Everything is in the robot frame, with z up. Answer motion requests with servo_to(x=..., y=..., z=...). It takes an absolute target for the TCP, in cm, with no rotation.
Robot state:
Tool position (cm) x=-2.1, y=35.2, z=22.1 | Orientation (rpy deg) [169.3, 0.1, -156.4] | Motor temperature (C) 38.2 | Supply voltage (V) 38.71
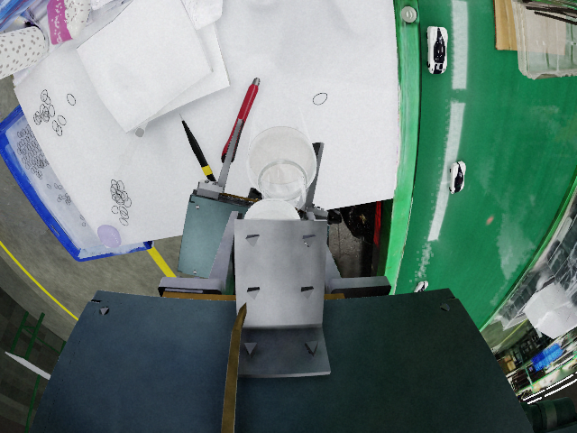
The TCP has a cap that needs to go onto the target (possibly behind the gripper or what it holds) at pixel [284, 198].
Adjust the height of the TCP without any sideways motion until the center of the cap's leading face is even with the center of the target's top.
servo_to(x=-2.1, y=35.2, z=19.5)
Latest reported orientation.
[169.3, 0.1, -156.4]
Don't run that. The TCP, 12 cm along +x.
servo_to(x=9.9, y=35.2, z=22.1)
